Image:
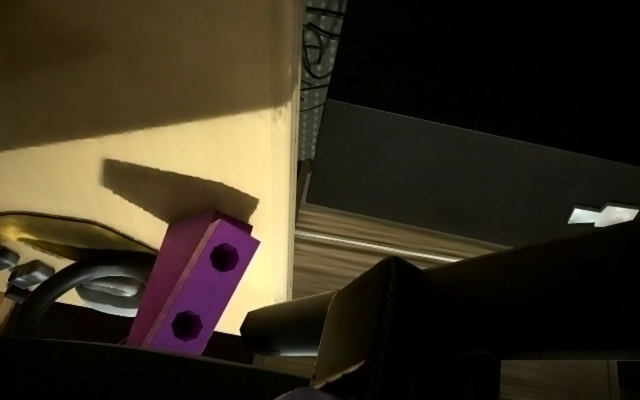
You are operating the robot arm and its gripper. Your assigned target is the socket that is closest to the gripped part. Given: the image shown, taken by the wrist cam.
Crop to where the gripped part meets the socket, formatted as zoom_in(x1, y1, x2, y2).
zoom_in(70, 150, 320, 400)
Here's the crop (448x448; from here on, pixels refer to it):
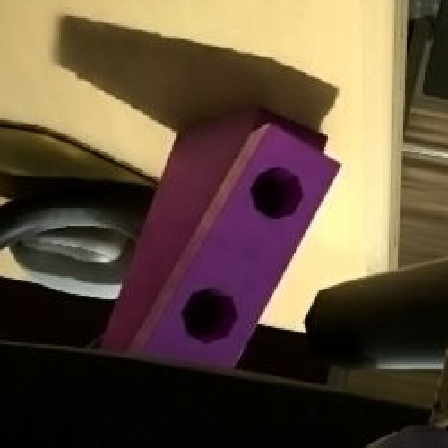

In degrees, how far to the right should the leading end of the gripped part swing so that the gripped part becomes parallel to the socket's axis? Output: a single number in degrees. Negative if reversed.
1

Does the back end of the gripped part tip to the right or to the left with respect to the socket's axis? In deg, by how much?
Right, 1 deg

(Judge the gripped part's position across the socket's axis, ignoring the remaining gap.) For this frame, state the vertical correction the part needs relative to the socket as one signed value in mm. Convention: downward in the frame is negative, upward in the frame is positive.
-4 mm

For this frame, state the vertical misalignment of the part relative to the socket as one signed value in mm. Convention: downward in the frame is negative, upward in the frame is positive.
+4 mm

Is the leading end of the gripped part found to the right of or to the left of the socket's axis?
Left

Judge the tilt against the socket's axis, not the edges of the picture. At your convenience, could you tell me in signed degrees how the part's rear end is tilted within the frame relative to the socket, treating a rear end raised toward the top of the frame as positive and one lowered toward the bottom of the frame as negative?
+4°
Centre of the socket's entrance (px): (209,315)
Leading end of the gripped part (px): (342,324)
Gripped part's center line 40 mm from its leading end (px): (430,313)
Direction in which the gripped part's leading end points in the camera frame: [-0.39, 0.22, 0.89]
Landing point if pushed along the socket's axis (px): (187,302)
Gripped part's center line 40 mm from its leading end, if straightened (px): (423,336)
